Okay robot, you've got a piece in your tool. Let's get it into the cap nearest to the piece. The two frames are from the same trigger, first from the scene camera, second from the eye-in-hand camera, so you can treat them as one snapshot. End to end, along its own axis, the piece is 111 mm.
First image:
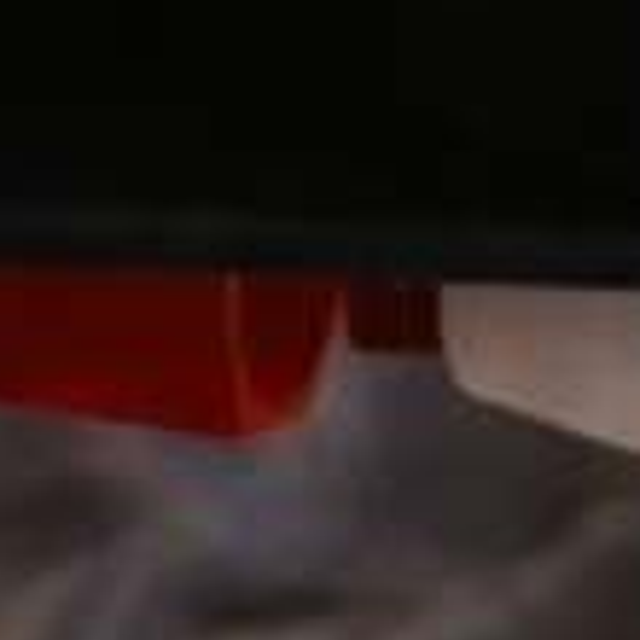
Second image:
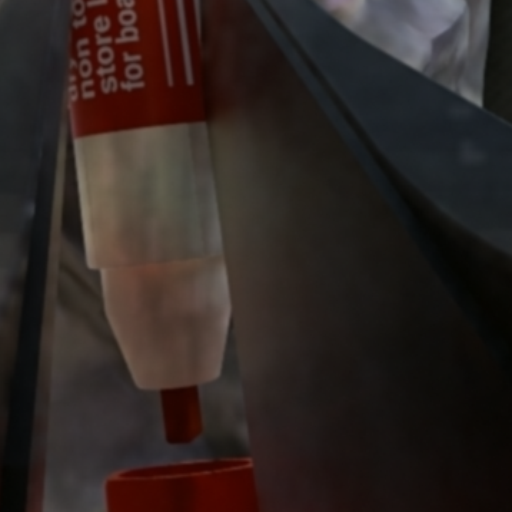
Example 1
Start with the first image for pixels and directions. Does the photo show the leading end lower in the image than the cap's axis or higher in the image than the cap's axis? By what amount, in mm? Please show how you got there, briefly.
Leading end at (352, 294), cap at (293, 256)
Gap along the axis ≈ 2.8 mm
Pushed straight in, it lands at (295, 287)
Its miss has a component of 31.2 px down in the image
Scale that way ≈ 21.88 px/mm
Offset = 31.2 / 21.88 = 1.4 mm
Answer: Lower, 1.4 mm

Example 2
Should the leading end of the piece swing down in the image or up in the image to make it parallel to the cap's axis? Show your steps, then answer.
Leading end at (352, 294)
10 mm back along its center line: (558, 293)
If it were straight, that would be at (560, 318)
The difference has a component of 25.1 px up in the image
At about 22.61 px/mm, that's 25.1 / 22.61 = 1.1 mm
Its tail end leans asin(1.1 / 10) = 6° that way, so its leading end points down in the image
Answer: Up

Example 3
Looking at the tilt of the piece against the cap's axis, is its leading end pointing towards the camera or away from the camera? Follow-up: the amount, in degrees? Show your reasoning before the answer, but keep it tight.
If it were straight, the piece would be seen about 71° from end-on
It's seen about 67° from end-on
Its tail end leans 71 - 67 = 4° towards the camera, so its leading end points away from the camera
Answer: Away, 4 deg

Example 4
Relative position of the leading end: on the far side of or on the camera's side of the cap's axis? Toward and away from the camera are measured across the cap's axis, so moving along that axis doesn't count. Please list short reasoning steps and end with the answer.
The first image: leading end at (352, 294), cap at (293, 256)
The second image: leading end at (185, 439), cap at (185, 469)
Let g be the gap along the axis, d the offset away from the first image's camera, and s the offset downward in the first image
s ≈ 1.4 mm
In the first image it looks 2.9 mm out along the axis: 0.94 g + 0.34 d = 2.9
In the second image it looks 0.3 mm across the axis (right is positive): -0.75 d + 0.67 s = 0.3
Solving: g = 2.8 mm, d = 0.9 mm
Answer: Far side
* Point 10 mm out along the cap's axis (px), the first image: (500, 279)
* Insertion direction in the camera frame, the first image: [-0.89, -0.19, 0.41]
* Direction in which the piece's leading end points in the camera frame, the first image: [-0.86, -0.09, 0.49]
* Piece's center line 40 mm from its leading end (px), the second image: (140, 68)
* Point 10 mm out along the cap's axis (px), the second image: (175, 369)
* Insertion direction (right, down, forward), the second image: [0.10, 0.95, -0.30]
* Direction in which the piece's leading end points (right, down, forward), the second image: [0.12, 0.98, -0.17]
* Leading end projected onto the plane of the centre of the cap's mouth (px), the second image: (188, 467)

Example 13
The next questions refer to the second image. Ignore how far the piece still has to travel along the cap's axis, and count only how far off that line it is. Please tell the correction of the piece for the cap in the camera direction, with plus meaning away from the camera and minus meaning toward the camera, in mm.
-1.6 mm

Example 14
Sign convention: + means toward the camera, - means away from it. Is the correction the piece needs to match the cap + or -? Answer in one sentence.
The correction is +.
